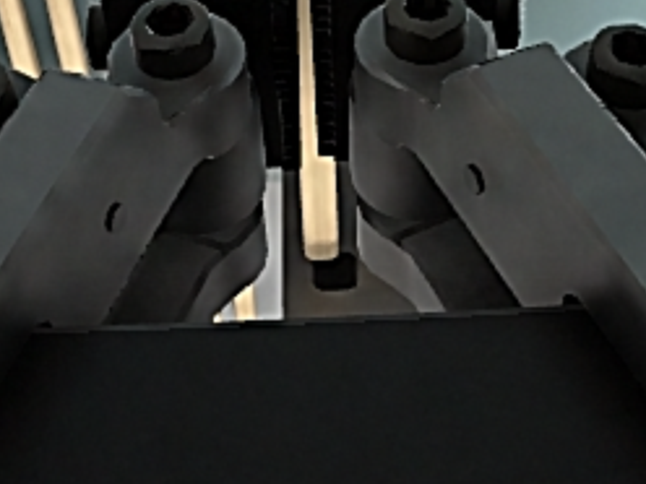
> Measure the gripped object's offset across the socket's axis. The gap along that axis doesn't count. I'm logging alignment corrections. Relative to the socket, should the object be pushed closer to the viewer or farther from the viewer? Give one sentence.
It should be pushed closer to the viewer.
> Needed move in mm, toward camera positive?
3 mm
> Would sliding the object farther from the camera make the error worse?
Yes
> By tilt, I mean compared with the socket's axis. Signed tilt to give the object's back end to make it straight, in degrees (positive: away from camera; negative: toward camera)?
-3°
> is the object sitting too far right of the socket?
no
